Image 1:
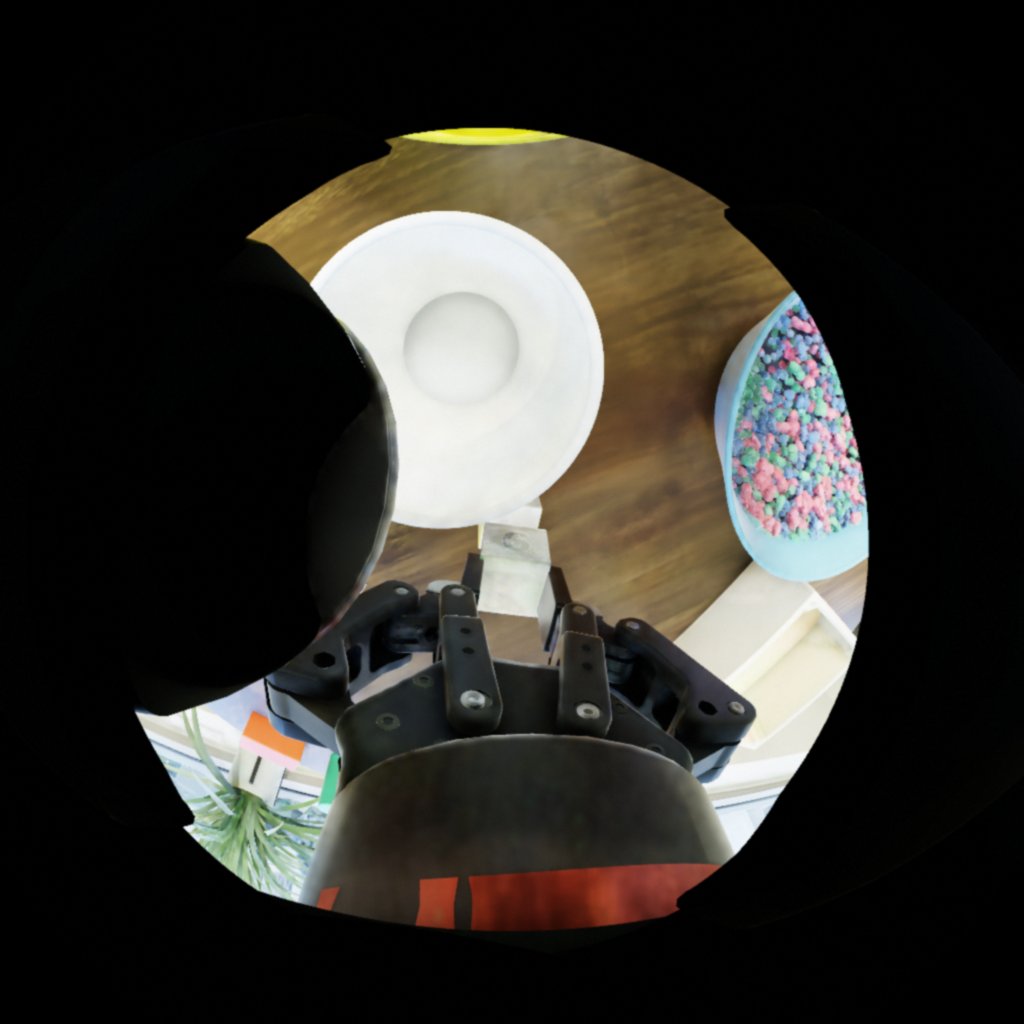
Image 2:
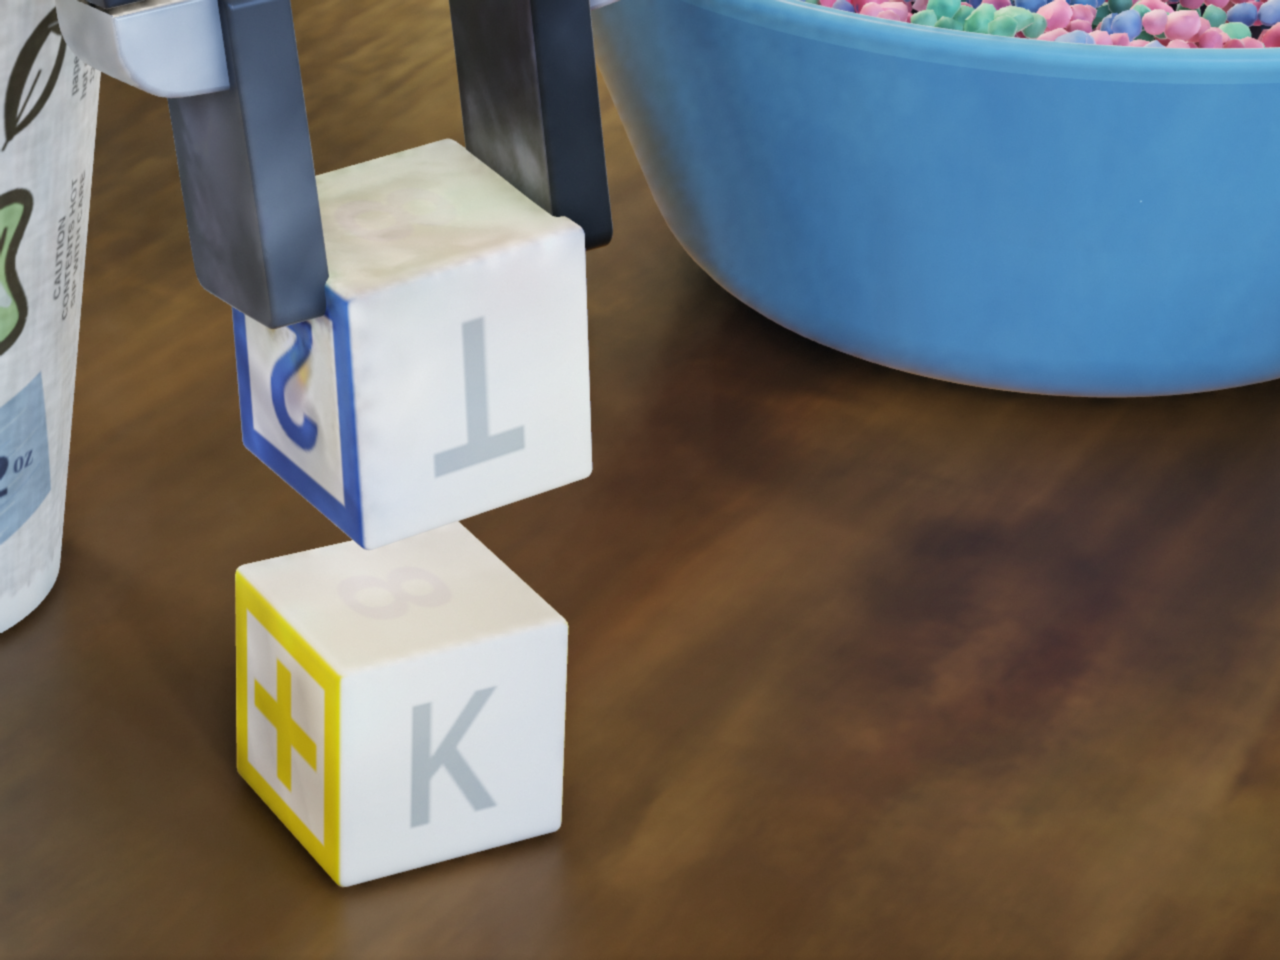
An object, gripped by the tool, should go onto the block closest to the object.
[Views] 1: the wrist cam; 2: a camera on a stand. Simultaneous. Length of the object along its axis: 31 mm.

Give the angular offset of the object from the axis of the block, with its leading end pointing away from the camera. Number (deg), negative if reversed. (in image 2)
2
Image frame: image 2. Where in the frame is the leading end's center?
(416, 463)
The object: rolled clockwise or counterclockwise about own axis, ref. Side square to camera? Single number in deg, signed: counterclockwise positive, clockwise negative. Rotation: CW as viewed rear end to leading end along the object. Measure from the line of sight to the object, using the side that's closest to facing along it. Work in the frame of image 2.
28
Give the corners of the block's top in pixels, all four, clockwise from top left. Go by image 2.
(230, 563), (456, 512), (573, 620), (340, 676)
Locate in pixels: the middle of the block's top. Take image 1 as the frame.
(509, 529)
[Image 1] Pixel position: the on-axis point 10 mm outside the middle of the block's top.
(510, 539)
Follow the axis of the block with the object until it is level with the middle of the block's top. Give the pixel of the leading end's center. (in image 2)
(414, 600)
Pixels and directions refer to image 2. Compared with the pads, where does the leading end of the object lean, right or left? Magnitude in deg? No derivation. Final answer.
0 degrees
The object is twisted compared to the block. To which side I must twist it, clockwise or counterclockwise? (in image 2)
Clockwise
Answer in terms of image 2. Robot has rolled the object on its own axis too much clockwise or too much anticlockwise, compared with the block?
anticlockwise
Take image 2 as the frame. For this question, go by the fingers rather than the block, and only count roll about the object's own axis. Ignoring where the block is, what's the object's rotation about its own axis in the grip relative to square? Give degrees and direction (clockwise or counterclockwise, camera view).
3° counterclockwise
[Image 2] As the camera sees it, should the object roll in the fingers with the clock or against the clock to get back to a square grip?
with the clock
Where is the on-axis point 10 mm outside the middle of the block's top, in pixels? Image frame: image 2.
(401, 514)
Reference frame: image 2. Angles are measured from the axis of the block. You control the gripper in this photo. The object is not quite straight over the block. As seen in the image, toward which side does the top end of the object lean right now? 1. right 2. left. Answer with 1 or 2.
2
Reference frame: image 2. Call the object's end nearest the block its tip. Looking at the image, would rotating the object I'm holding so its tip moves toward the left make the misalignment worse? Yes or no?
No
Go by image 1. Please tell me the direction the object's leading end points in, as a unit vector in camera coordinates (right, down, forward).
[0.02, -0.43, 0.90]
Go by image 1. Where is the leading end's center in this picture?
(511, 551)
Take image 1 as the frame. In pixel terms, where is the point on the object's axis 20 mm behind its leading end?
(510, 574)
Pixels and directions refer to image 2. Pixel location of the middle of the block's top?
(400, 591)
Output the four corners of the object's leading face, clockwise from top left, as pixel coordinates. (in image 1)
(484, 520), (547, 528), (536, 579), (478, 572)
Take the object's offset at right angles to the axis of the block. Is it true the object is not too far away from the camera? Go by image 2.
Yes
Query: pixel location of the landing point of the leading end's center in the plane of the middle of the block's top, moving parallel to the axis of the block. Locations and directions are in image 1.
(509, 534)
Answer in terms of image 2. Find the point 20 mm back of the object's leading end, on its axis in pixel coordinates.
(407, 305)
